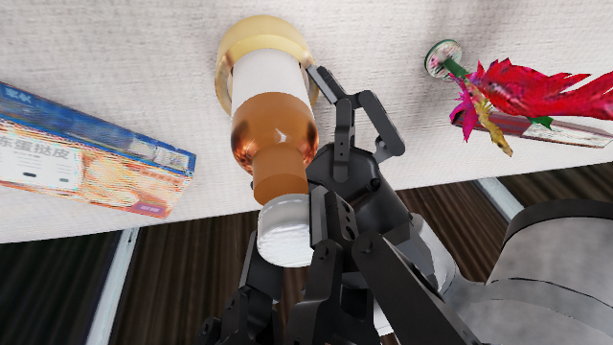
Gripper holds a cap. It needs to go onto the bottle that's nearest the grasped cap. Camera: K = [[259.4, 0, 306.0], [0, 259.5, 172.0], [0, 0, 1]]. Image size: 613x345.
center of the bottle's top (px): (281, 192)
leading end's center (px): (294, 218)
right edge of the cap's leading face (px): (330, 215)
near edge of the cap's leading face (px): (292, 193)
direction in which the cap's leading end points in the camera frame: [-0.07, -0.65, 0.75]
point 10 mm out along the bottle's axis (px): (283, 205)
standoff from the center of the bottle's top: 20.0 mm
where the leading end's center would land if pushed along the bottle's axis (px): (290, 191)
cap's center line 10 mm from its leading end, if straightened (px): (297, 234)

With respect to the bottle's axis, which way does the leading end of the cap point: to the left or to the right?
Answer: right

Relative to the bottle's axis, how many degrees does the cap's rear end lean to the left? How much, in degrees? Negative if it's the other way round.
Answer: 5.7

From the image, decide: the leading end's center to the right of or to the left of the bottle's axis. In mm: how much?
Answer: 5.4 mm right

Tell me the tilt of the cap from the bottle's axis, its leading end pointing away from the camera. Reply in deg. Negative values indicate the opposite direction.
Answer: 7.3

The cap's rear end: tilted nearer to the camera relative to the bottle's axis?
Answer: yes
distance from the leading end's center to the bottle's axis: 5.4 mm
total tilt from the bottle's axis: 9.2 degrees
